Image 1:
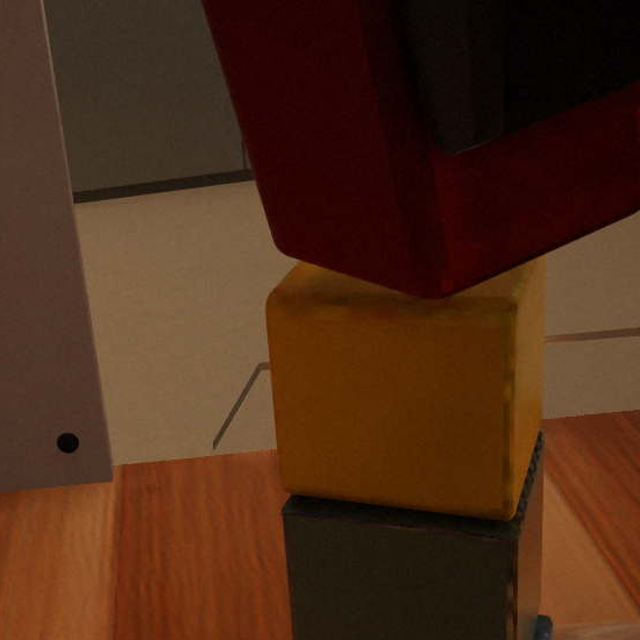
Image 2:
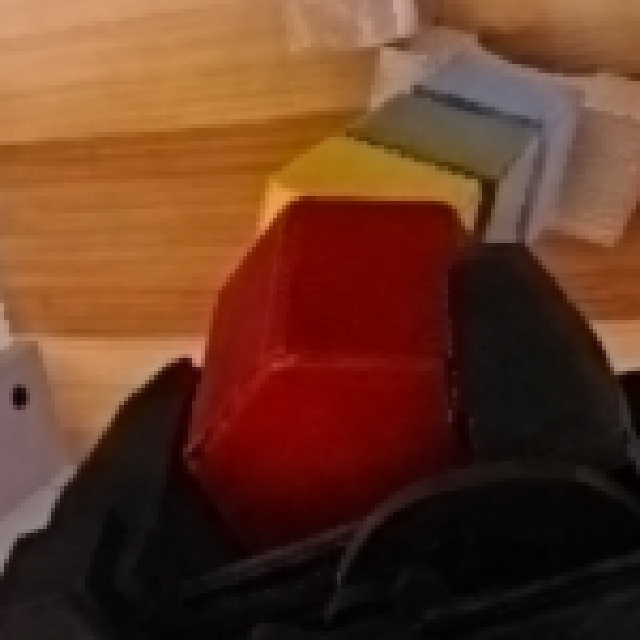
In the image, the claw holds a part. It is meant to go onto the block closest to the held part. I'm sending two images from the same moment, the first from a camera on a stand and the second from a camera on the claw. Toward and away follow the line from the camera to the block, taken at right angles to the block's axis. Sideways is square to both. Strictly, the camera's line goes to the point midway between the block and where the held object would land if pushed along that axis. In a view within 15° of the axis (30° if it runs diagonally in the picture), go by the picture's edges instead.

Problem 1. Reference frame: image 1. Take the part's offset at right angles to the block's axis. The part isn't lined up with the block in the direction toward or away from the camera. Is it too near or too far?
Too near
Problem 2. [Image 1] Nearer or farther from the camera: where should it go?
farther
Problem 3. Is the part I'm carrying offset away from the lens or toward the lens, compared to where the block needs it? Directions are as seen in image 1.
It's offset toward the lens.
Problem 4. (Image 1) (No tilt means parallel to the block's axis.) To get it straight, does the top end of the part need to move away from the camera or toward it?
Away
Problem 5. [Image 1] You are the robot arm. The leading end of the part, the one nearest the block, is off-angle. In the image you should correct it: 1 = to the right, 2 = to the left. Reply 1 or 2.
2
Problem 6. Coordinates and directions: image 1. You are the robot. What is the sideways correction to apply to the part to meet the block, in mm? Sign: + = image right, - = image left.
-5.0 mm
